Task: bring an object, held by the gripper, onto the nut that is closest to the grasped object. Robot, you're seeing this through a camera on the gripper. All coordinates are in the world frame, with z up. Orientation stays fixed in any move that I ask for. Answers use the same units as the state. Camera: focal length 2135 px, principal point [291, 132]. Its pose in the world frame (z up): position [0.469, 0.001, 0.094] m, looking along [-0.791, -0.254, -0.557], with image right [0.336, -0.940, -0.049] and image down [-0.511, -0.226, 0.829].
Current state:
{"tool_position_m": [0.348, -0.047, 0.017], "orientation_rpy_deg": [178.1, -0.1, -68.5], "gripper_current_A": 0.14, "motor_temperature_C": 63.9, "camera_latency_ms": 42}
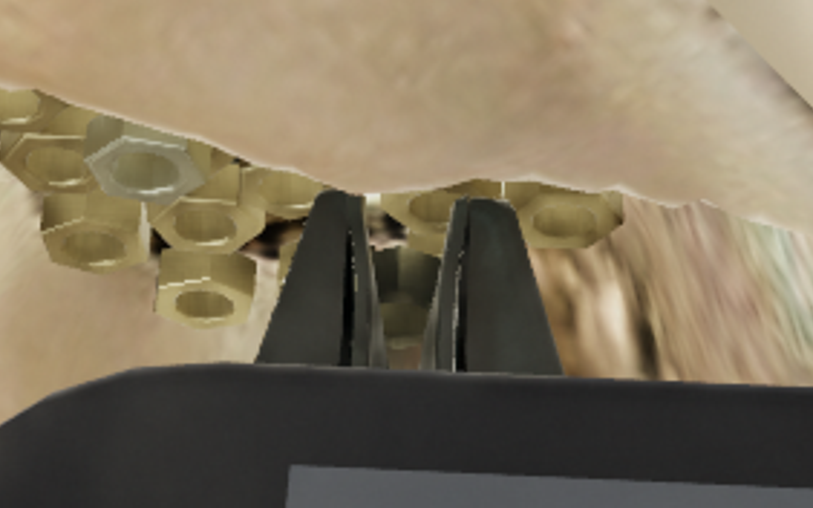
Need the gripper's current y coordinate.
-0.047
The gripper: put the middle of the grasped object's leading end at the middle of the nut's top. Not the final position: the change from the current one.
[-0.006, 0.007, -0.009]
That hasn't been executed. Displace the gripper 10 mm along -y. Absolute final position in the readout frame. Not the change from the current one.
[0.348, -0.057, 0.017]
